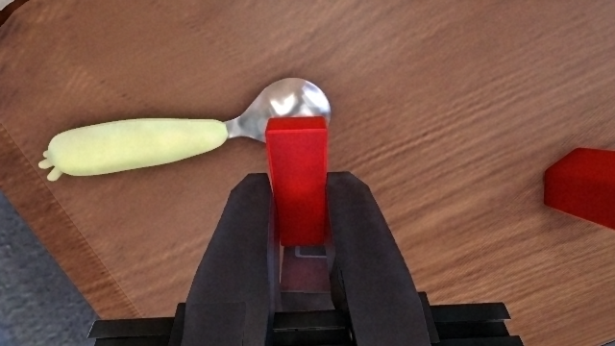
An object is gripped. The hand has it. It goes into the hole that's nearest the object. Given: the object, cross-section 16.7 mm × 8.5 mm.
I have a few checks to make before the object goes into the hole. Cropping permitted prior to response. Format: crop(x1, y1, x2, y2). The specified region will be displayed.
crop(220, 50, 430, 260)
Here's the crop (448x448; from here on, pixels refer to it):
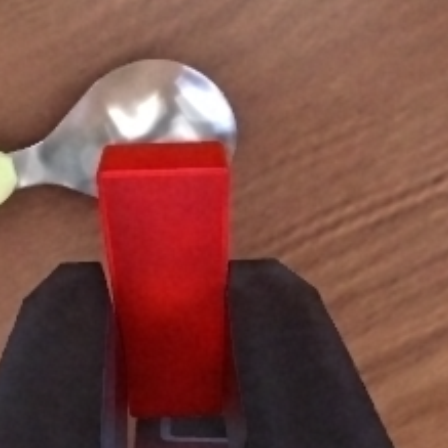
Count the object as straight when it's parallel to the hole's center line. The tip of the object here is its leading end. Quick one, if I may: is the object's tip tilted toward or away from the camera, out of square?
Away
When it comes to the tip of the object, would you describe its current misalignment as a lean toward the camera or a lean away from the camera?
Away
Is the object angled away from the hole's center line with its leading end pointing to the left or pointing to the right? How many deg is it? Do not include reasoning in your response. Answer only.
4 degrees right
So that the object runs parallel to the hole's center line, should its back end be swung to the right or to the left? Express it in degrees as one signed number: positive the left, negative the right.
-4
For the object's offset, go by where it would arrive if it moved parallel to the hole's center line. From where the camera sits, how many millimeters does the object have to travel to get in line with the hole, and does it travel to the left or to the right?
8.5 mm, to the right
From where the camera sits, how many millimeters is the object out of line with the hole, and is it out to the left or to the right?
8.5 mm, to the left
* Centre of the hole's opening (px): [220, 415]
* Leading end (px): [176, 399]
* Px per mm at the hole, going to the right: 5.4
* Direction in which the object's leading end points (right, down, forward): [0.02, 0.80, 0.60]
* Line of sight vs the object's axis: 38 degrees
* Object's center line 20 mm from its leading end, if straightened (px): [181, 310]
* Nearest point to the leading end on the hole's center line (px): [222, 401]
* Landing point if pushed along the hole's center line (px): [175, 413]
